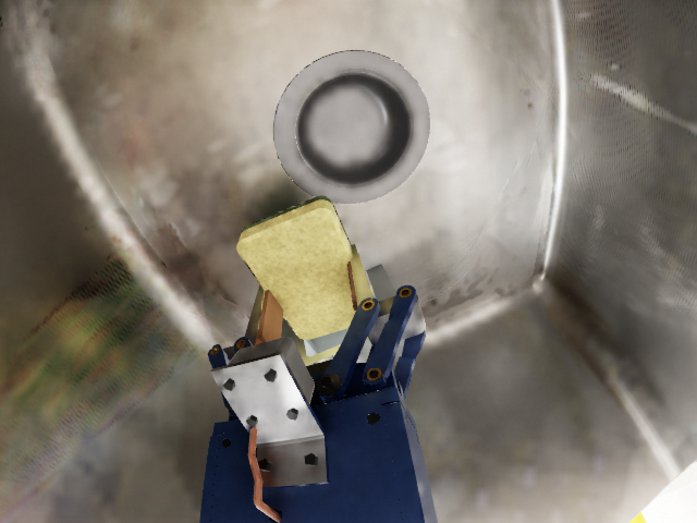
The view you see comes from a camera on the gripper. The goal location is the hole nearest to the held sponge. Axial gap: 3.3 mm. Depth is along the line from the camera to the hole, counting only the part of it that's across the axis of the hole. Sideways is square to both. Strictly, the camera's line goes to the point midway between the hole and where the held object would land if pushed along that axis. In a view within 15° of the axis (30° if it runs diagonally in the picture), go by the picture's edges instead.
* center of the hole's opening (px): (343,330)
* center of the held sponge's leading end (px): (338,322)
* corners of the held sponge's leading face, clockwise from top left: (305,323), (372,301), (376,320), (304,342)
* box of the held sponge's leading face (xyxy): [304, 301, 376, 342]
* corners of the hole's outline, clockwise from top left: (302,334), (377,302), (387,324), (307,357)
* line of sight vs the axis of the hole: 41°
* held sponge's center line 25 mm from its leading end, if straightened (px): (326,301)
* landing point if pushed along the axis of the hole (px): (340,324)

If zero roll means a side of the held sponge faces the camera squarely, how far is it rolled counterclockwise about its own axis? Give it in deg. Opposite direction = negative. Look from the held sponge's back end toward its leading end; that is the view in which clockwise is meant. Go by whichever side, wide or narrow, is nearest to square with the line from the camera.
-18

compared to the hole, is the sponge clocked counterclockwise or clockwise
clockwise

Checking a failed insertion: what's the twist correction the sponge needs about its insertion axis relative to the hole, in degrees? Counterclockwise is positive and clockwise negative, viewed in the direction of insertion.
8°

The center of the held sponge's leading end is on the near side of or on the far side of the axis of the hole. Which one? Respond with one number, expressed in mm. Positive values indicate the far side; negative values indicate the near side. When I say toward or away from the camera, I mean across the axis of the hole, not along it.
+6.2

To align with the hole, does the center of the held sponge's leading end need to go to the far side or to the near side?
near side

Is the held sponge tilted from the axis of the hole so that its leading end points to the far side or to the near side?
near side

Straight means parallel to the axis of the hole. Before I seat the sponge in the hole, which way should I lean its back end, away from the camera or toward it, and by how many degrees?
Toward the camera, by 4 degrees.
